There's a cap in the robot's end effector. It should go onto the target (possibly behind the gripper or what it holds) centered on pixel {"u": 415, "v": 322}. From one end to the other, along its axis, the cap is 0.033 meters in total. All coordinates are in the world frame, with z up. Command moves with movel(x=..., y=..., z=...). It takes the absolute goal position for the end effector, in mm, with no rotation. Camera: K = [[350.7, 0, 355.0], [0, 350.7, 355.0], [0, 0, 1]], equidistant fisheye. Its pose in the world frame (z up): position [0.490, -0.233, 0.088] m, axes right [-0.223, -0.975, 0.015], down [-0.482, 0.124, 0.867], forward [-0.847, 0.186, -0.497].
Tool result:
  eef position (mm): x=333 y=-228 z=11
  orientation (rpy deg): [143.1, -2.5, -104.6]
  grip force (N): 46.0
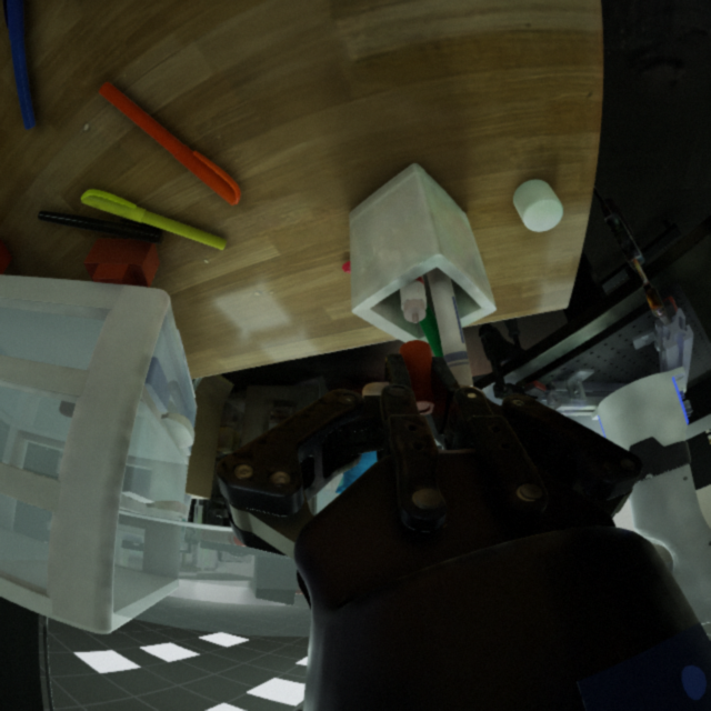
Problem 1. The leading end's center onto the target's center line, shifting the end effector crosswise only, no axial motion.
movel(x=329, y=-230, z=11)
